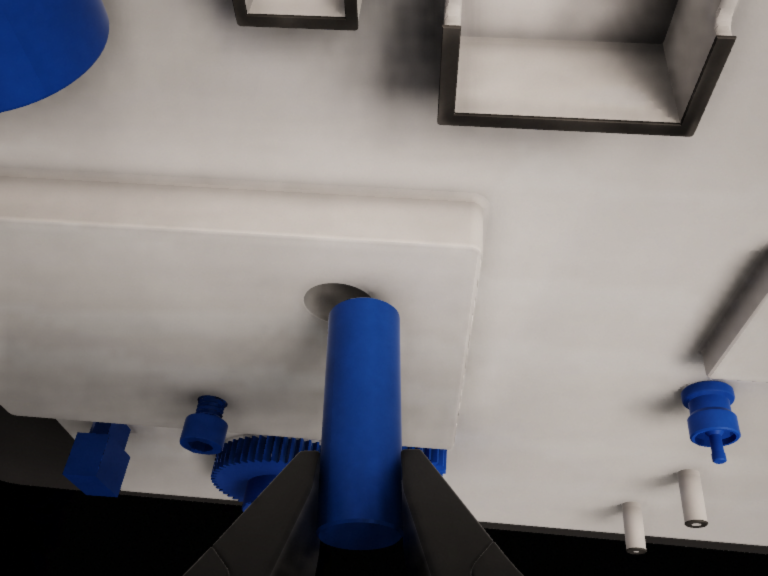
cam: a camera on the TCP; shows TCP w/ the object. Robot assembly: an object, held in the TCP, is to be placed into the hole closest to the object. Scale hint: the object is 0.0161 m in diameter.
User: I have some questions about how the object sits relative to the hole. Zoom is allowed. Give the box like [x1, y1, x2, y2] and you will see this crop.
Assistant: [200, 186, 590, 576]
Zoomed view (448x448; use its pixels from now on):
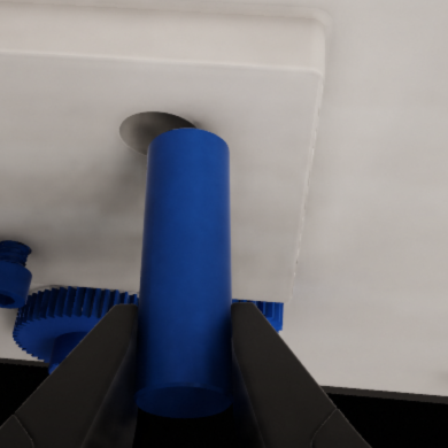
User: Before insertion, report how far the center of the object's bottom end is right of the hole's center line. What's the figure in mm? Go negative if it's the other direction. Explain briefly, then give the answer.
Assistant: Leading end at (188, 150), hole at (160, 136)
Gap along the axis ≈ 5.4 mm
Pushed straight in, it lands at (191, 128)
Its miss has a component of 30.2 px right
Scale that way ≈ 4.92 px/mm
Offset = 30.2 / 4.92 = 6.1 mm
Answer: 6.1
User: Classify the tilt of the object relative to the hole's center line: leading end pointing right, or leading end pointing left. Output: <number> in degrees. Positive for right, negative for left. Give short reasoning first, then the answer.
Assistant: Leading end at (188, 150)
30 mm back along its center line: (185, 290)
If it were straight, that would be at (170, 292)
The difference has a component of 14.7 px right
At about 5.69 px/mm, that's 14.7 / 5.69 = 2.6 mm
Its rear end leans asin(2.6 / 30) = 5° that way, so its leading end points left
Answer: -5
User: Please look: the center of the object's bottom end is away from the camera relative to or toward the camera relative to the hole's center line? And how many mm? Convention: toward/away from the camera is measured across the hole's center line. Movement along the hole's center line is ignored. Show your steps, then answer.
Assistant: Leading end at (188, 150), hole at (160, 136)
Gap along the axis ≈ 5.4 mm
Pushed straight in, it lands at (191, 128)
Its miss has a component of 12.5 px toward the camera
Scale that way ≈ 2.74 px/mm
Offset = 12.5 / 2.74 = 4.6 mm
Answer: Toward, 4.6 mm
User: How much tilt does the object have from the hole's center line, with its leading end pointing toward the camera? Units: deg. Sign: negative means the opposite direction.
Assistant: -3
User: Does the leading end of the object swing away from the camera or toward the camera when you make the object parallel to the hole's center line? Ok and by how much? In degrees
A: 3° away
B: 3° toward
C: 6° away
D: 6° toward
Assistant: B
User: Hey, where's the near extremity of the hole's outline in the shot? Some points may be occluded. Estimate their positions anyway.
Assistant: (162, 112)
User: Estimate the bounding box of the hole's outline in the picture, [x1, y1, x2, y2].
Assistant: [120, 112, 200, 158]
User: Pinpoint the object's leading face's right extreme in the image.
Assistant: (229, 153)
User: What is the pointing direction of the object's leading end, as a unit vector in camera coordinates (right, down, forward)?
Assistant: [0.00, -0.79, 0.61]
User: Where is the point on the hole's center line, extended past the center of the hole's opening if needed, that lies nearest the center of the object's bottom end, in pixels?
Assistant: (156, 158)
